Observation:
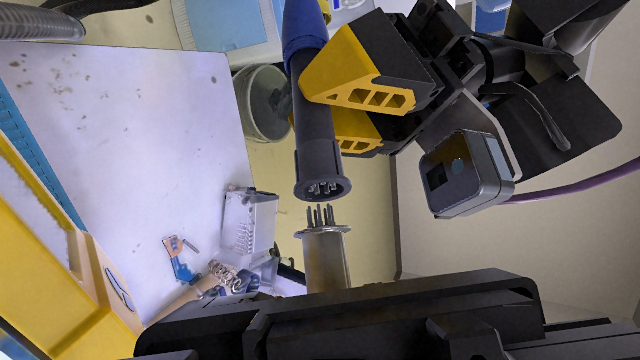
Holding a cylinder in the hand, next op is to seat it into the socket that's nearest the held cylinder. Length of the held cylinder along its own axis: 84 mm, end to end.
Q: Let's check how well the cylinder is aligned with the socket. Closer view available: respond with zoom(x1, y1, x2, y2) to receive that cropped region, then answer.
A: zoom(260, 130, 430, 300)
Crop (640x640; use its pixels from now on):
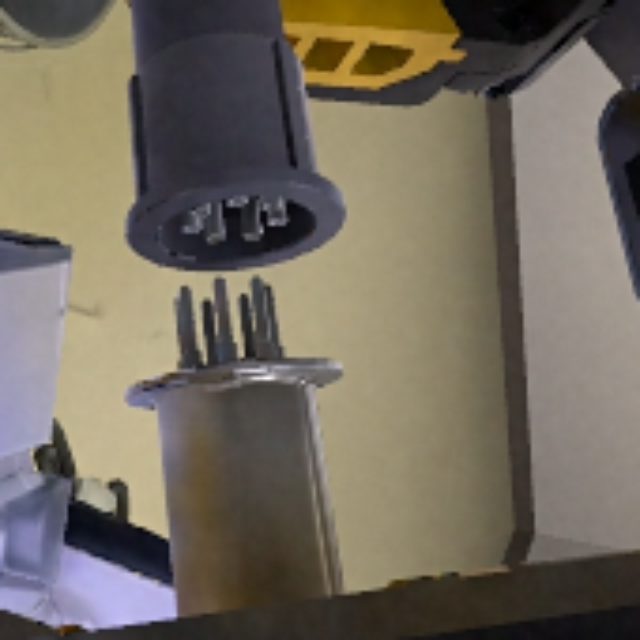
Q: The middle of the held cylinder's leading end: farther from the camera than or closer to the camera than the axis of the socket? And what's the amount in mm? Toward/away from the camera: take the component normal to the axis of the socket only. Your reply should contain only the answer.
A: farther, 3.6 mm
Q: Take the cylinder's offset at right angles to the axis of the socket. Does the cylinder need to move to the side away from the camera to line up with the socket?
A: No
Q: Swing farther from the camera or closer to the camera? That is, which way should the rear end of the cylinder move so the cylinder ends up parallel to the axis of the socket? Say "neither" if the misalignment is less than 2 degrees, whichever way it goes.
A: closer
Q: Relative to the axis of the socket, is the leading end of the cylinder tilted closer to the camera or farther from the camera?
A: closer
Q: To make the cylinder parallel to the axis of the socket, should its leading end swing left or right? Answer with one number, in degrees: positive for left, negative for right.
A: -1
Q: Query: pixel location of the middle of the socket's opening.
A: [236, 231]
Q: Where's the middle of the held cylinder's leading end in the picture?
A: [222, 287]
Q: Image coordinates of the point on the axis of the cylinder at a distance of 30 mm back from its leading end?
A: [250, 518]
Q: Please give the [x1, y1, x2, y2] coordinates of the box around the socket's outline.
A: [158, 198, 314, 261]
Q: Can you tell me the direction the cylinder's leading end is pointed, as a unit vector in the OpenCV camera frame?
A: [-0.12, -0.94, 0.33]
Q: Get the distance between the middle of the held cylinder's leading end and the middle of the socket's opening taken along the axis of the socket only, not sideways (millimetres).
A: 6.5 mm
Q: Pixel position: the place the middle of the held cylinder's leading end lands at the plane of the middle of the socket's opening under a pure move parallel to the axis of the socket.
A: [217, 244]
